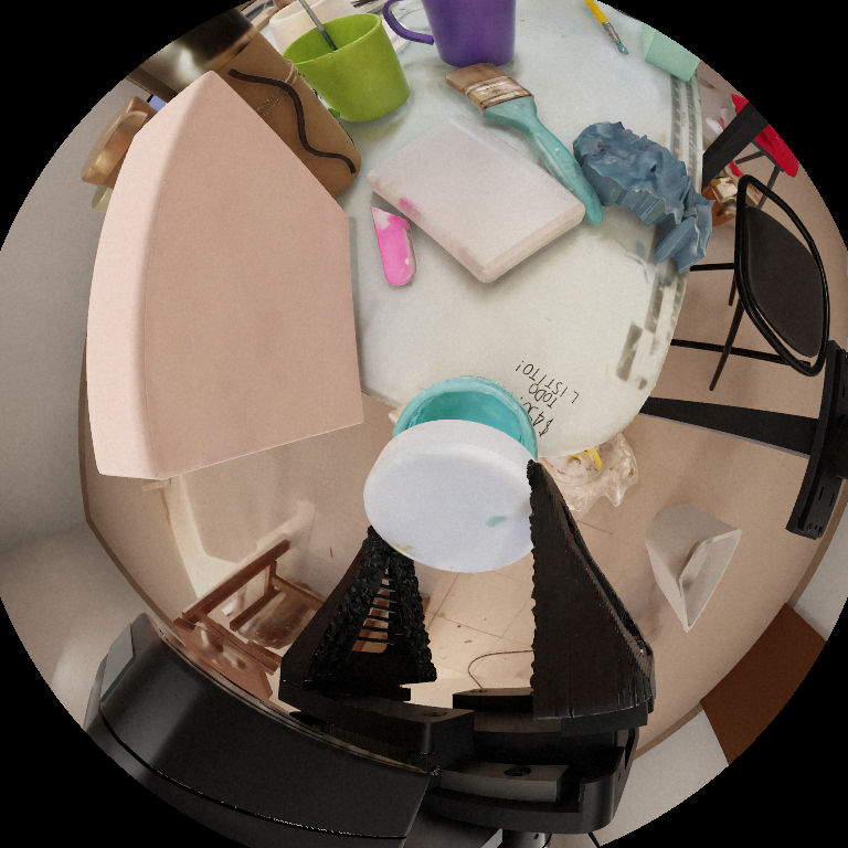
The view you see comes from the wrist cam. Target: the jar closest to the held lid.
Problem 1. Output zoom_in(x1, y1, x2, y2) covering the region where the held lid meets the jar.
zoom_in(250, 260, 590, 600)
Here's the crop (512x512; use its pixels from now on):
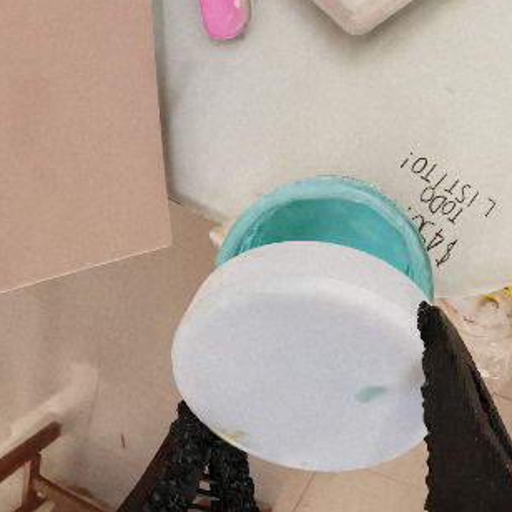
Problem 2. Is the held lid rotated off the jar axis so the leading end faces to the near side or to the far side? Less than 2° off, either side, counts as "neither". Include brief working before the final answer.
If it were straight, the held lid would be seen about 20° from end-on
It's seen about 45° from end-on
Its rear end leans 45 - 20 = 25° to the far side, so its leading end points to the near side
Answer: near side
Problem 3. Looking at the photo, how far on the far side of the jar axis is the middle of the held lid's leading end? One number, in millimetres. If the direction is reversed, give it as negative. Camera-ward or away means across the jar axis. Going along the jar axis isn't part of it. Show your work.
Leading end at (313, 352), jar at (321, 296)
Gap along the axis ≈ 16.5 mm
Pushed straight on, it lands at (319, 333)
Its miss has a component of 37.0 px to the far side
Scale that way ≈ 3.26 px/mm
Offset = 37.0 / 3.26 = 11.3 mm
Answer: 11.3
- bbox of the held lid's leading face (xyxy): [190, 240, 445, 430]
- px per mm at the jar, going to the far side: 3.3
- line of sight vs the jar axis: 14°
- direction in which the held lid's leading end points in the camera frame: [0.23, -0.52, 0.82]
